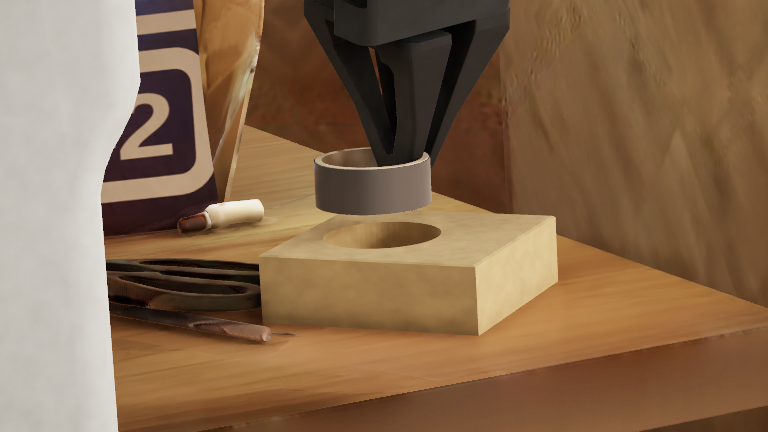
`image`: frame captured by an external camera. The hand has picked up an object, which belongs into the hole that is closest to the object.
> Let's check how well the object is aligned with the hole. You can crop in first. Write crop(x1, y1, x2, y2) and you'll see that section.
crop(250, 100, 470, 320)
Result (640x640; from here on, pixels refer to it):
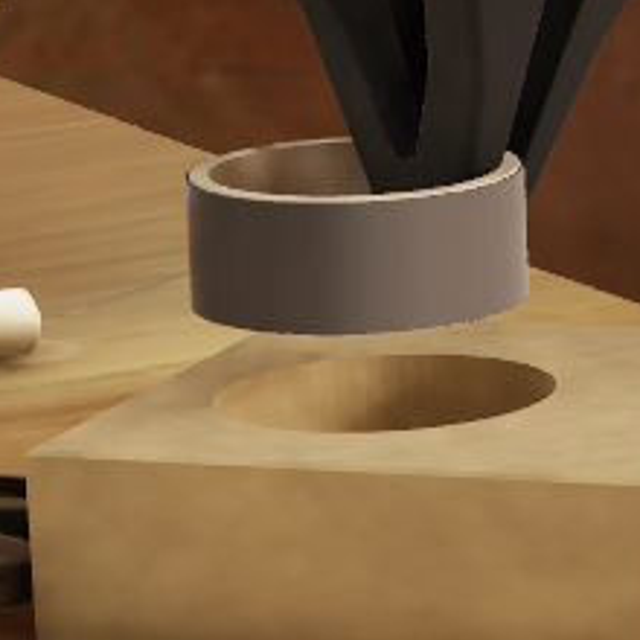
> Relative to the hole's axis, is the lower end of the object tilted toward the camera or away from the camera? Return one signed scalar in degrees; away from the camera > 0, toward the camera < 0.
0
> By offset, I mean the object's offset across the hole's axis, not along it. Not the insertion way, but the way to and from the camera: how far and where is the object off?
6.2 mm too far from the camera
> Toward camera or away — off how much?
6.2 mm away from the camera.
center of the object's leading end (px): (359, 301)
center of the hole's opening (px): (385, 392)
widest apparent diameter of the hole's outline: 342 px
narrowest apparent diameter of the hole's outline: 76 px
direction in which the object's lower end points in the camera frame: [0.04, 0.98, 0.21]
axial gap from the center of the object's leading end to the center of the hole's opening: 11.1 mm
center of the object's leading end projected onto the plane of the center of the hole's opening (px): (364, 383)
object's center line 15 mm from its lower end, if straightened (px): (353, 190)
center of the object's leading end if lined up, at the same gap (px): (380, 310)
